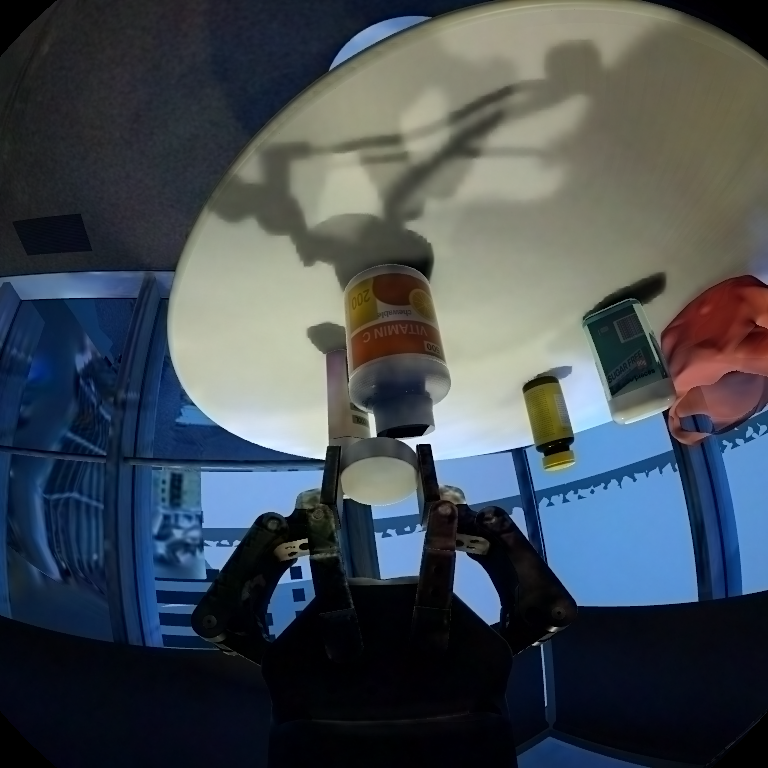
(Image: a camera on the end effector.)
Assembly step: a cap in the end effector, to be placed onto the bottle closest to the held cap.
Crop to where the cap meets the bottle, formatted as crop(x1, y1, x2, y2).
crop(220, 360, 450, 590)
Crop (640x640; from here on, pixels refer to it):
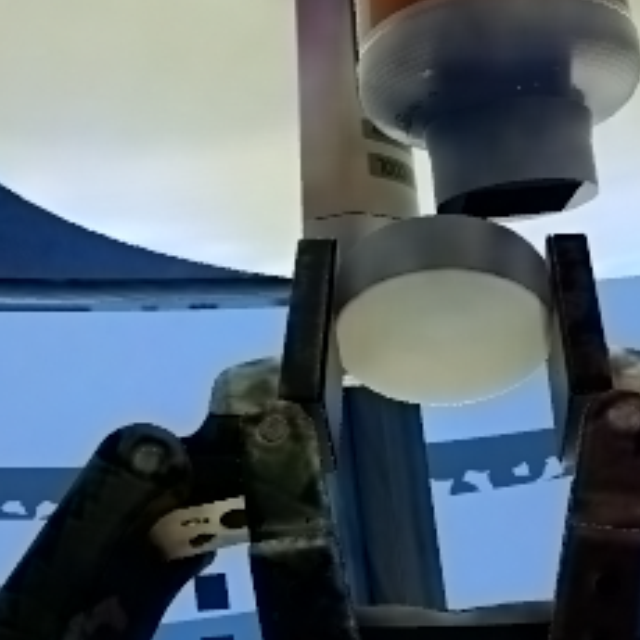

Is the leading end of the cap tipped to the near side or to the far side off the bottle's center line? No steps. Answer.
Far side

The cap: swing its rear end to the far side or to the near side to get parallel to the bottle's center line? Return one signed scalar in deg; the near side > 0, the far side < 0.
-32

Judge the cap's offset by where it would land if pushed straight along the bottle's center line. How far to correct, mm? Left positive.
-15.8 mm

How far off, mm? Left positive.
15.8 mm

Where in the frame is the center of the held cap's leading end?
(442, 291)

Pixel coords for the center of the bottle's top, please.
(517, 202)

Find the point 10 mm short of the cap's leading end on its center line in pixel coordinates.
(443, 333)

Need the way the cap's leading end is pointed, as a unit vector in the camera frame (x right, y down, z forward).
[-0.04, -0.57, 0.82]

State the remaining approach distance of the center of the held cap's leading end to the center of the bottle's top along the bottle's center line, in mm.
15.3 mm

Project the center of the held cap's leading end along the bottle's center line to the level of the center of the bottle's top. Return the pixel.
(433, 211)

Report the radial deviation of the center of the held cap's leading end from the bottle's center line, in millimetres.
15.9

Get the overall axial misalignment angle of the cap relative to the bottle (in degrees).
32
